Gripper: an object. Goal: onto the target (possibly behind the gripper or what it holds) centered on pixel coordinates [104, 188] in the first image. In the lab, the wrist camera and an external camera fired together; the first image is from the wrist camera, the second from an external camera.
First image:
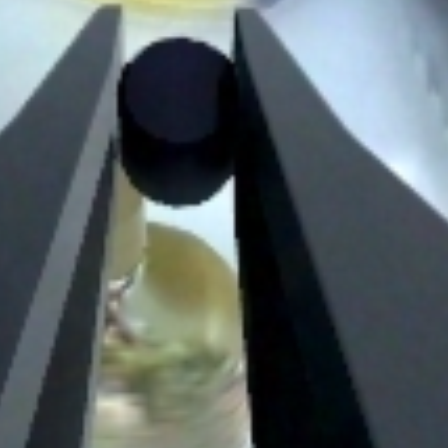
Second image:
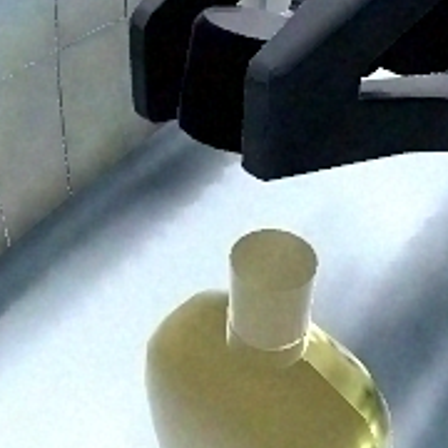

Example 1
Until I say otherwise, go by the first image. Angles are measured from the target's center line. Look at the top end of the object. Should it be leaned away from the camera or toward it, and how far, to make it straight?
Away from the camera, 11 degrees
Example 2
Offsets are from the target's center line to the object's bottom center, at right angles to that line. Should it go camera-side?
No.
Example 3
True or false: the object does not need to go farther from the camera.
False
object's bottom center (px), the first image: (178, 147)
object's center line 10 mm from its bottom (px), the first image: (179, 105)
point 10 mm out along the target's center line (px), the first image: (102, 138)
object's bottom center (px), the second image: (234, 129)
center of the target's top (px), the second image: (273, 258)
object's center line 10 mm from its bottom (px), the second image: (250, 54)
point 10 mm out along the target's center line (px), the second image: (279, 198)
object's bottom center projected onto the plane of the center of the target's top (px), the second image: (229, 211)
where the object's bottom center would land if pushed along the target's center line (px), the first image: (176, 215)
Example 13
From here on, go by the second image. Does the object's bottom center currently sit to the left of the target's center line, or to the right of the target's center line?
left
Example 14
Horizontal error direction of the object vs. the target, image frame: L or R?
L
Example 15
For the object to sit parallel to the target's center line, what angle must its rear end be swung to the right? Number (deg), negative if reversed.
-6
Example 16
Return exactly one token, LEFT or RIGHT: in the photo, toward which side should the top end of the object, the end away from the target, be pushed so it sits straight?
LEFT
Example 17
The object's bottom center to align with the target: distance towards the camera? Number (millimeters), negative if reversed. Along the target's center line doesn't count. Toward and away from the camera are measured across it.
8.7
